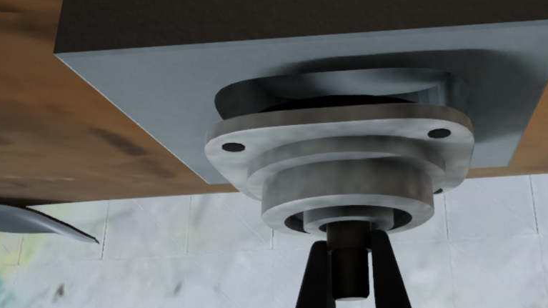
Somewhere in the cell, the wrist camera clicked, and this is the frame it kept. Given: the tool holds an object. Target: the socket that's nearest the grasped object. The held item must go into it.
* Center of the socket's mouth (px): [349, 125]
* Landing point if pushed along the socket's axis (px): [345, 113]
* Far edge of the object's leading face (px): [347, 176]
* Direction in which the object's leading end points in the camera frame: [-0.05, -0.93, 0.38]
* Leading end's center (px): [346, 142]

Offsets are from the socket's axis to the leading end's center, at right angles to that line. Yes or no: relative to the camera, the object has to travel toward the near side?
No

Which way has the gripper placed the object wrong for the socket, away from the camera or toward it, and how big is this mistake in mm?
Toward the camera, 7.6 mm.

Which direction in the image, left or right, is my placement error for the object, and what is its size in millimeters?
Left, 0.7 mm
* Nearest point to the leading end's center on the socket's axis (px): [349, 153]
